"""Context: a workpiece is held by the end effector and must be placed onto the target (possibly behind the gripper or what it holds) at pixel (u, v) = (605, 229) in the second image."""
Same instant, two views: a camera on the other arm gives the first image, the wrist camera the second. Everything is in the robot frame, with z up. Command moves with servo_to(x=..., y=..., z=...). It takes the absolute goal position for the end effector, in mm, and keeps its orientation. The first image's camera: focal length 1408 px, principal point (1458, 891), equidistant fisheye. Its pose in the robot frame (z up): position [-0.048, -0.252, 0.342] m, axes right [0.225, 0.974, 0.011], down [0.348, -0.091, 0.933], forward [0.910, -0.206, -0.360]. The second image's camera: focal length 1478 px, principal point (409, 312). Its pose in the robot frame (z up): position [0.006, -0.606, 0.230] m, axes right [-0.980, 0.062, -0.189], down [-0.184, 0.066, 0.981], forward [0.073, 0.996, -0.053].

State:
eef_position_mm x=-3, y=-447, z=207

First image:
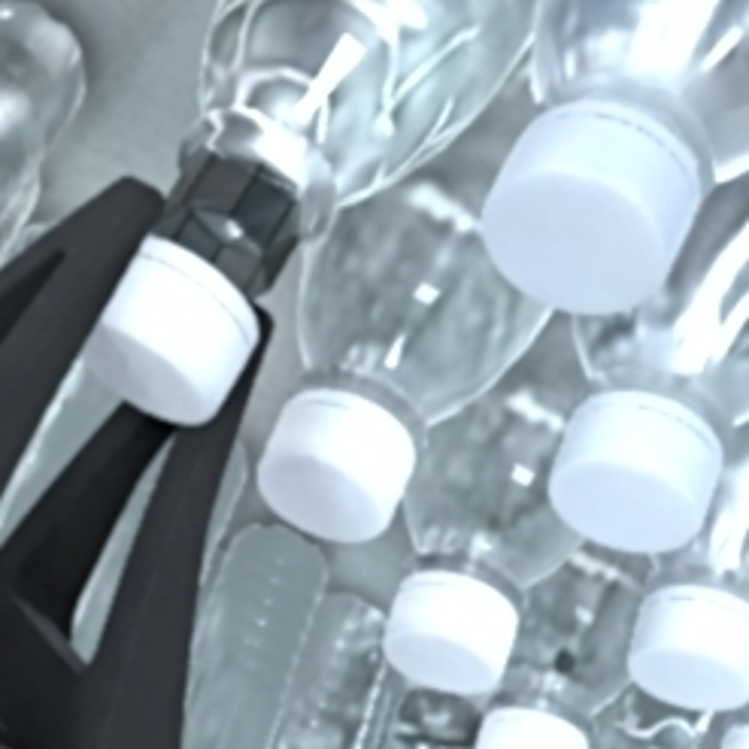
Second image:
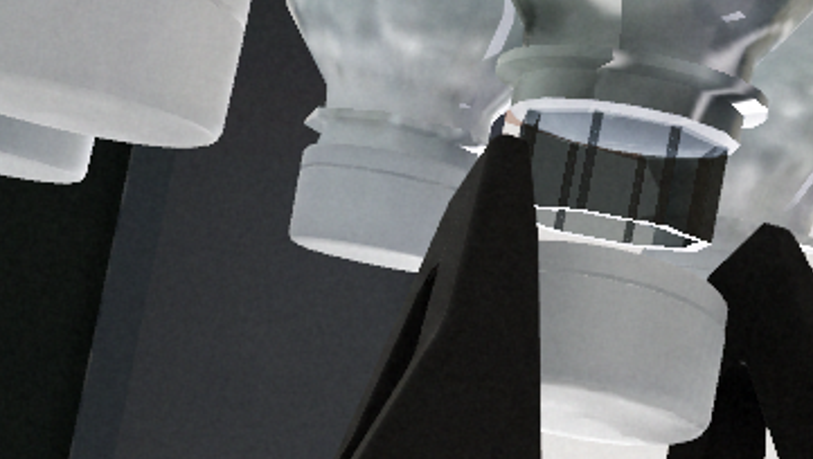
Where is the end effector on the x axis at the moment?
-3
